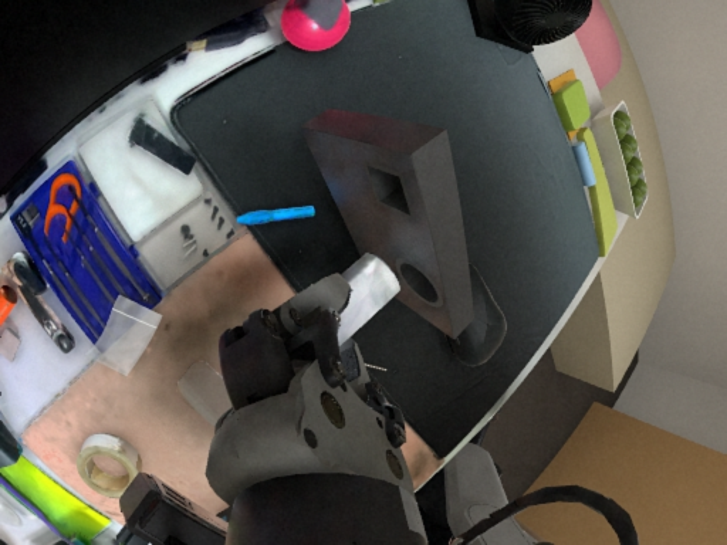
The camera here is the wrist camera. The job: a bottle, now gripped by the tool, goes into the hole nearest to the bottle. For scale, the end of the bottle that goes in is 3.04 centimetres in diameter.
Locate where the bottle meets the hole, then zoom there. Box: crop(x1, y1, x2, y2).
crop(310, 200, 460, 350)
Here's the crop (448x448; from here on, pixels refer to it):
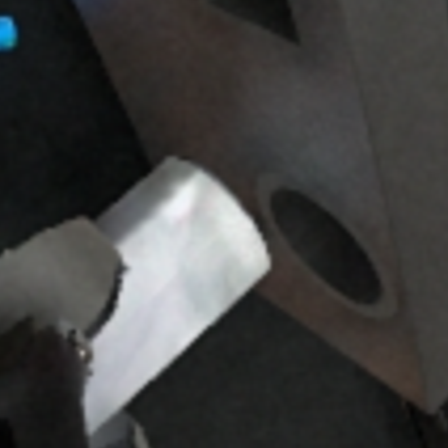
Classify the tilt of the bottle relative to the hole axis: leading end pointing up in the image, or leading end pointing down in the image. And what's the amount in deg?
0 degrees
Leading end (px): (223,207)
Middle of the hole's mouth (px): (324,247)
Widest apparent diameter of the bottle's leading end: 139 px
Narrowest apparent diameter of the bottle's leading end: 42 px
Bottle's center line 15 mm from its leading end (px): (169,255)
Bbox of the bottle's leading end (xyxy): [175, 153, 272, 260]
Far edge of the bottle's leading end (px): (210,223)
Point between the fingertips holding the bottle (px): (35,356)
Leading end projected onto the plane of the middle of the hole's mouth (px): (259,174)
